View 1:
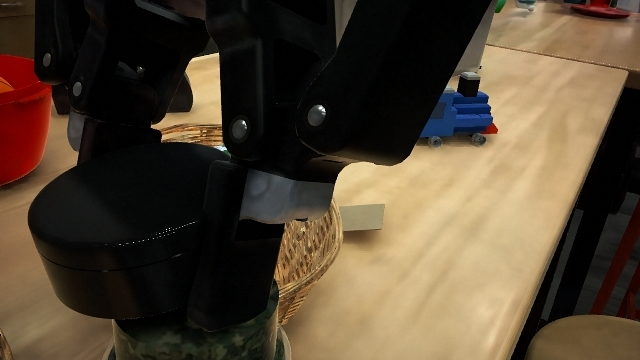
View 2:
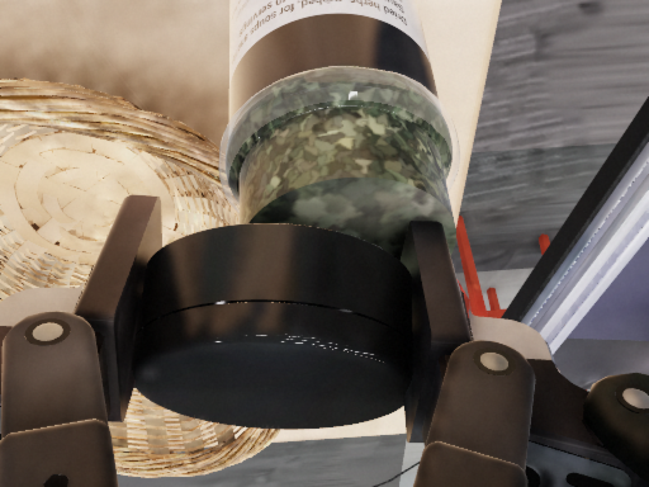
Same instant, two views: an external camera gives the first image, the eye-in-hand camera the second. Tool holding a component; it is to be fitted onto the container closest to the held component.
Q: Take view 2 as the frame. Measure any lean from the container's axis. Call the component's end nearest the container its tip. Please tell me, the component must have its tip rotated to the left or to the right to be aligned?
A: To the left.
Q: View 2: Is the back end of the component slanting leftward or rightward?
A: It slants leftward.
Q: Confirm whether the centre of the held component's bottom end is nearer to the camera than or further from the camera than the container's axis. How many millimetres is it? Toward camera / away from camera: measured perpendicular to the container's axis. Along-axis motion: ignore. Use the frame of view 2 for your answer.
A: Further, 0.7 mm
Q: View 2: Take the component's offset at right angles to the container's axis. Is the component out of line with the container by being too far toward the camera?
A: No
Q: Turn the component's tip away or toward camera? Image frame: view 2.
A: away
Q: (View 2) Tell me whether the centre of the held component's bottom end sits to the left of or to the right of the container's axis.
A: Left
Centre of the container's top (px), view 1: (197, 292)
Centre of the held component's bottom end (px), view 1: (155, 250)
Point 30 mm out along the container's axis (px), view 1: (195, 186)
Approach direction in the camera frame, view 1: [-0.08, 0.90, 0.43]
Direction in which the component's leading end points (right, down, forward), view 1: [0.07, 0.87, 0.49]
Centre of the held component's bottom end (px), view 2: (279, 289)
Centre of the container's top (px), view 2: (348, 249)
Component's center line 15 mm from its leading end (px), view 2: (275, 366)
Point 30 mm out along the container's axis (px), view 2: (363, 393)
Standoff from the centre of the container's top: 7.6 mm
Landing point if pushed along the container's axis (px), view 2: (278, 256)
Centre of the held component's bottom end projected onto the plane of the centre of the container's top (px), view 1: (157, 275)
